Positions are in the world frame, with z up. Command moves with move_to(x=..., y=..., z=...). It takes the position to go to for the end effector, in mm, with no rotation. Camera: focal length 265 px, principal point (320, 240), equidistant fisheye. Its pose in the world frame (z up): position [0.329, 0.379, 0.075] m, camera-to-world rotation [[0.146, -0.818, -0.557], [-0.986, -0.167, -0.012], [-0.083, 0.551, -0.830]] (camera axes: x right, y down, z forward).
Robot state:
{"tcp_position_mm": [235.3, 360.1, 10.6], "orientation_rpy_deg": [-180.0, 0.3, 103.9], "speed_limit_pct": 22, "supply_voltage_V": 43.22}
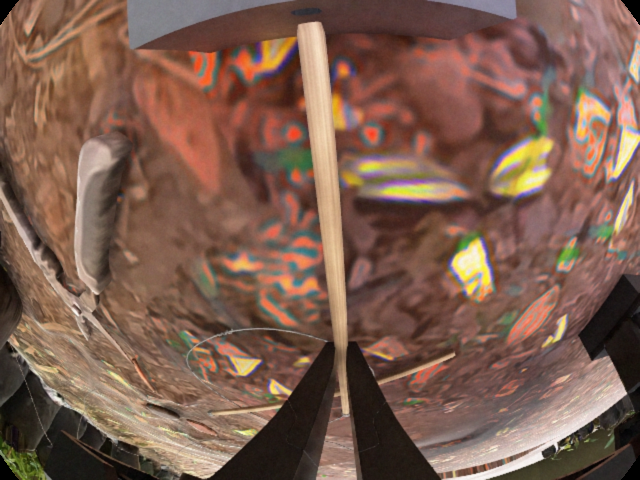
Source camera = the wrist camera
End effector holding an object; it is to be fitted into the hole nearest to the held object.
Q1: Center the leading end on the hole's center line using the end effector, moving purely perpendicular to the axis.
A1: move_to(x=235.2, y=360.8, z=9.1)
